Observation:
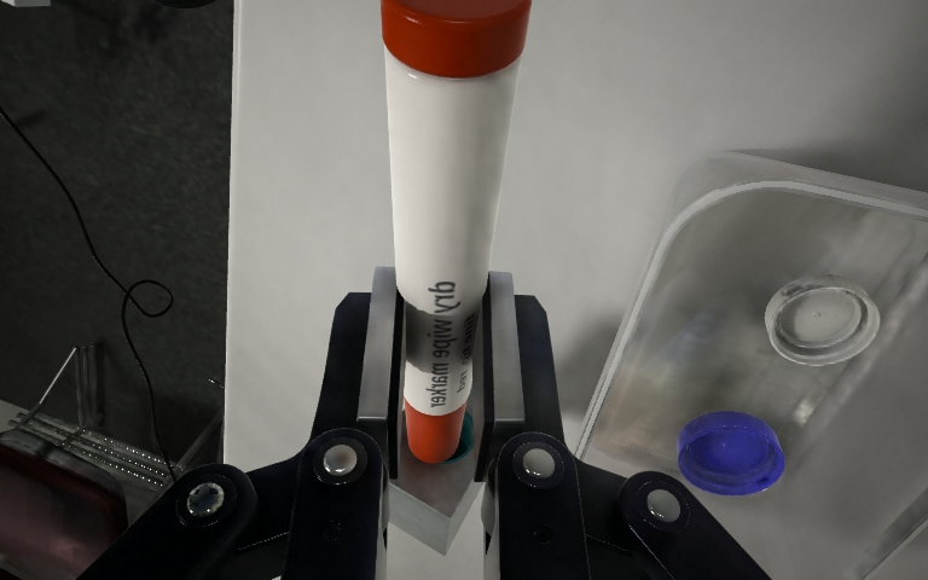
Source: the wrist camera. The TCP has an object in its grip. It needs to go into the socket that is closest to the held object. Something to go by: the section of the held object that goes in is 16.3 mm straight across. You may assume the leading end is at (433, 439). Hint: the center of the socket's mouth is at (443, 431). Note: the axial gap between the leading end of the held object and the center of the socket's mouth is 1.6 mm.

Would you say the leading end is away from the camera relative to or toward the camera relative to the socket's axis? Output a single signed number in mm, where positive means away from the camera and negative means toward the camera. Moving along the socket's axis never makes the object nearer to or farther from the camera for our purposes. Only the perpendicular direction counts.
-3.3

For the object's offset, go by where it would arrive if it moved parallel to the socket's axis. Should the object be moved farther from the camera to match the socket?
Yes

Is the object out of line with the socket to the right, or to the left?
left

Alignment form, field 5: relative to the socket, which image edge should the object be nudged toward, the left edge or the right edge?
Right edge

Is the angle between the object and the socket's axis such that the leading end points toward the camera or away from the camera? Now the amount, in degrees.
0 degrees

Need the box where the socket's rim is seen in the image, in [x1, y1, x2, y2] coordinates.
[412, 404, 473, 461]

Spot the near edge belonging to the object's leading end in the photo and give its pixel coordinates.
(431, 464)

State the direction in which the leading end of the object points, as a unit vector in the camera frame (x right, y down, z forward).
[-0.06, 0.61, 0.79]

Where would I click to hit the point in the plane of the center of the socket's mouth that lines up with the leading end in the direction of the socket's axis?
(433, 441)
